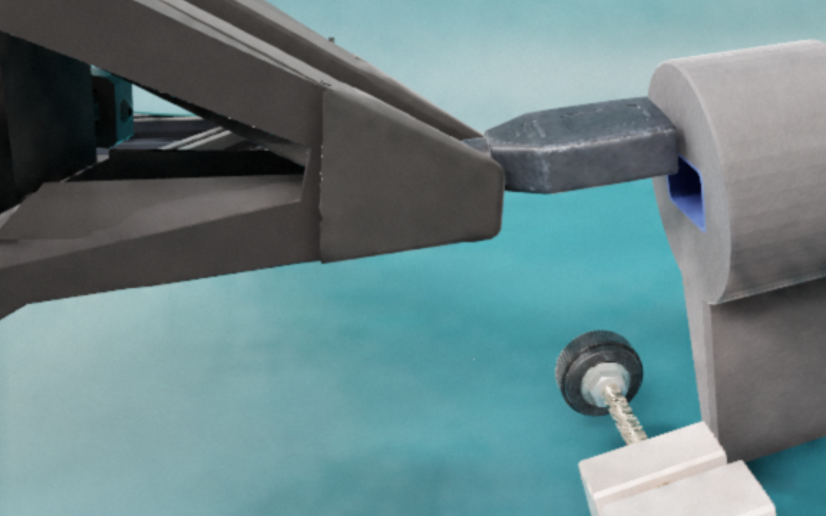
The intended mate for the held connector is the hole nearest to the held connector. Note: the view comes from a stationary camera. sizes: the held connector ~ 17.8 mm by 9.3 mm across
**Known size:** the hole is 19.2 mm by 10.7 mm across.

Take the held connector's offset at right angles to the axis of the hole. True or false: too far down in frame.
False
